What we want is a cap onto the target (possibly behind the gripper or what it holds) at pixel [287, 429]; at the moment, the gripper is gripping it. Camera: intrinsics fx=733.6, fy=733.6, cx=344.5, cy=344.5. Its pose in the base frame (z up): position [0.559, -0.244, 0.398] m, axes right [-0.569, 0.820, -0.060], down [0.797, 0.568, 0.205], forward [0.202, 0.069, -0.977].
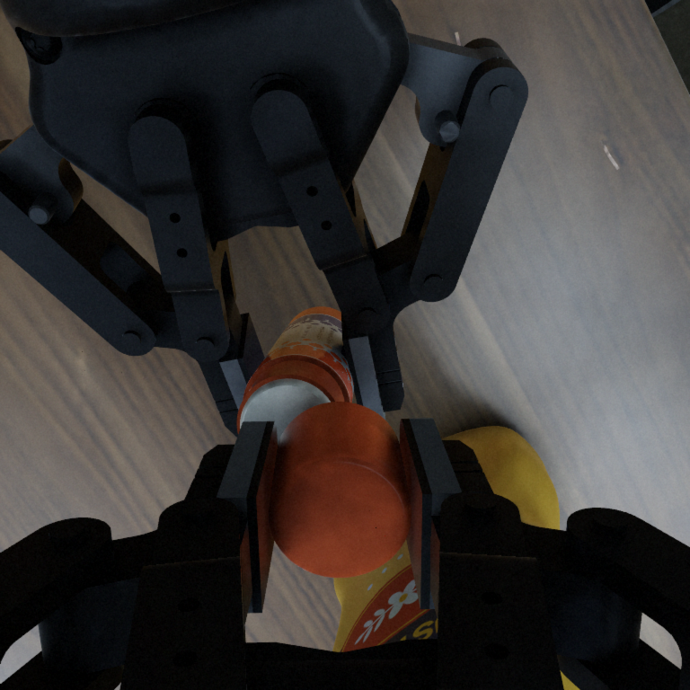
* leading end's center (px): (338, 458)
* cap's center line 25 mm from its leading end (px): (340, 522)
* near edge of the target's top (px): (300, 383)
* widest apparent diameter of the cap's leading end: 125 px
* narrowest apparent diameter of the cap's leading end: 111 px
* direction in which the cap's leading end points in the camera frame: [-0.02, -0.33, 0.94]
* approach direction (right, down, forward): [0.06, -0.20, 0.98]
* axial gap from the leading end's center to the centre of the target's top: 8.6 mm
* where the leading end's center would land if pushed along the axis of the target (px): (341, 445)
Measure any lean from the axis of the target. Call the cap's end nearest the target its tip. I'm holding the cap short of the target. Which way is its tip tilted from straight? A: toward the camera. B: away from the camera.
A
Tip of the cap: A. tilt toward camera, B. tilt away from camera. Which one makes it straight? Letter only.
B
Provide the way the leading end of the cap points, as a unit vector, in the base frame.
[-0.06, -0.14, -0.99]
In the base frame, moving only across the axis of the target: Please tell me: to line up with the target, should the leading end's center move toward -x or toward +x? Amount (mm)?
+x, 4.1 mm
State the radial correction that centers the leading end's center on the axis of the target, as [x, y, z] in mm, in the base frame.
[4.1, -12.3, 0.0]
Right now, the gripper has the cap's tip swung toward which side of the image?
Left
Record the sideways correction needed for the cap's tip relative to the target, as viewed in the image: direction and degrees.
Right, 6°
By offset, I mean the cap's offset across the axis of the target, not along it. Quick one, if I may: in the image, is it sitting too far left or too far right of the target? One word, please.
right
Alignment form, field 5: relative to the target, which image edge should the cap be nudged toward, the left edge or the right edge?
Left edge
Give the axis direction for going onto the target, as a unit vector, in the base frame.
[0.00, 0.00, -1.00]
